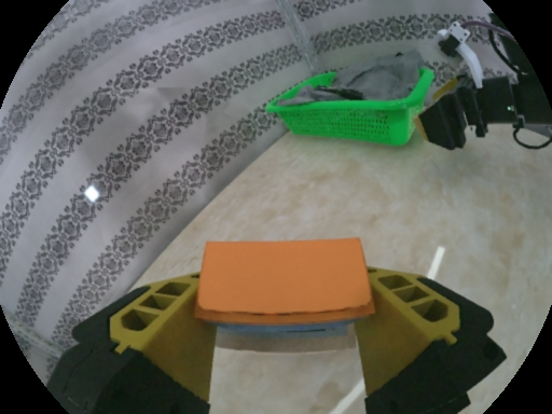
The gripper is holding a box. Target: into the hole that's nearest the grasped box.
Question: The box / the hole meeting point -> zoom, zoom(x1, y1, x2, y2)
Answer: zoom(150, 174, 390, 414)
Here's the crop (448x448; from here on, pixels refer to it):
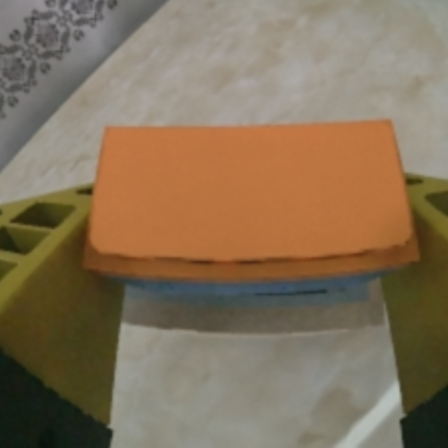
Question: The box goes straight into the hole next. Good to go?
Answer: Not yet. Roll the box 2° clockwise, as seen from its back end. Move the box 3.1 mm to the left and 2.4 mm toward the top of the picture. Then guide it straight in.
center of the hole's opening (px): (240, 241)
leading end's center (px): (250, 244)
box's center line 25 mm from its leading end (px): (250, 225)
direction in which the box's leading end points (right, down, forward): [0.04, 0.63, 0.78]
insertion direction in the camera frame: [0.04, 0.62, 0.78]
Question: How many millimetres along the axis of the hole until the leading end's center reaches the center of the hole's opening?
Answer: Can't tell exactly when looking along the axis: probably 6 to 19 mm. A look from the side would help.
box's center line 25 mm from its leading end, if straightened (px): (250, 225)
